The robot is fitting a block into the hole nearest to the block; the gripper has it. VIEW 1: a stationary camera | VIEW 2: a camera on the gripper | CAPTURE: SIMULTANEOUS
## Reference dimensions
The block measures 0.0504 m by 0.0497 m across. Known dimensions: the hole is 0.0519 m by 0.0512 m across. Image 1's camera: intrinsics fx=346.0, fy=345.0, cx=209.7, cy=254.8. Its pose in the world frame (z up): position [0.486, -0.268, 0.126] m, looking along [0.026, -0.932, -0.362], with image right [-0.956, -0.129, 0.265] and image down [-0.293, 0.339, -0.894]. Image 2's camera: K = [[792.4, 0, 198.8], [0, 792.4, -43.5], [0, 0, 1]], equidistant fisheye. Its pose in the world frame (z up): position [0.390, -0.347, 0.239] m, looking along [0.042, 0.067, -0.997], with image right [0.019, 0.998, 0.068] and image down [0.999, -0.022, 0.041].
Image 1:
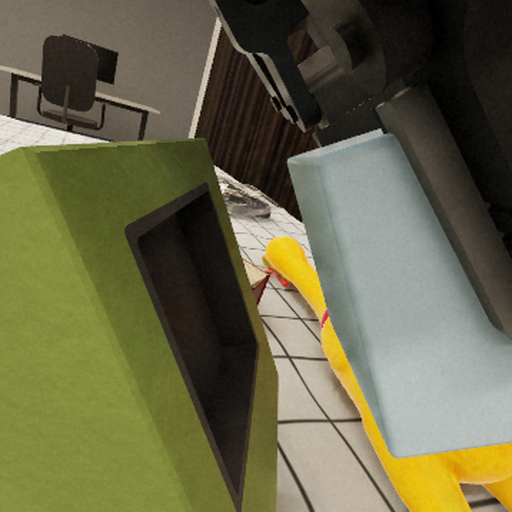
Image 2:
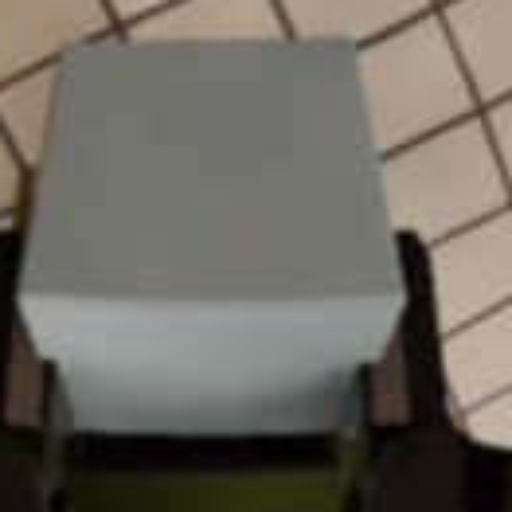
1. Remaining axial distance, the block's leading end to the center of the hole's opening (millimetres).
24.9 mm
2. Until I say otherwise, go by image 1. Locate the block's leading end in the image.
(325, 273)
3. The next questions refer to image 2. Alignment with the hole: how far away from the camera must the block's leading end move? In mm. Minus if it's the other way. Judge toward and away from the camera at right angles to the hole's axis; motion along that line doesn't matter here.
3.5
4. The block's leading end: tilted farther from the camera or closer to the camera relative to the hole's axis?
Farther
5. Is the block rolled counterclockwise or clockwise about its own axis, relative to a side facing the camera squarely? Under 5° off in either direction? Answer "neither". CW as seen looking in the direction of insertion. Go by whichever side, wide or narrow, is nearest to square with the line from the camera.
neither
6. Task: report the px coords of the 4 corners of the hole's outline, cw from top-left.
(87, 254), (301, 257), (328, 458), (77, 461)
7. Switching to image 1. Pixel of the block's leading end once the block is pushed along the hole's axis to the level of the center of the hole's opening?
(215, 297)
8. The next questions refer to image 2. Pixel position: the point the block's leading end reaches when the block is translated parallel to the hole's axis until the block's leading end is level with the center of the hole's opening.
(196, 368)
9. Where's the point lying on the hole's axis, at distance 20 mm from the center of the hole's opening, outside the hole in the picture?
(208, 312)
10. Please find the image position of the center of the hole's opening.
(200, 354)
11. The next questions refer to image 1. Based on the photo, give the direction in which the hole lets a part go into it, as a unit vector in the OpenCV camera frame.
[-0.93, 0.23, 0.28]
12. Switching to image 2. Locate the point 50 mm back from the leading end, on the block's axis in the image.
(208, 156)
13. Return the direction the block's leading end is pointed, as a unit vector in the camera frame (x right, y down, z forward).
[0.00, 0.80, 0.60]
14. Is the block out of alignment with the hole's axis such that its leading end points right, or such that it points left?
Right
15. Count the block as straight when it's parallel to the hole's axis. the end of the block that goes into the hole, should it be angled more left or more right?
left
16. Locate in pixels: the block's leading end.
(206, 316)
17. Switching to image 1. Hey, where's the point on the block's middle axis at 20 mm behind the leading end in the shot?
(426, 247)
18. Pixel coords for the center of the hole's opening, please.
(219, 311)
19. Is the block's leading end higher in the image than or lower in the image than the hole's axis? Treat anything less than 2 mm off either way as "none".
Higher
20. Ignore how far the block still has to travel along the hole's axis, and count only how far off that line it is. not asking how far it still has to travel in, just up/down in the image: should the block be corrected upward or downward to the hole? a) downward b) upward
a
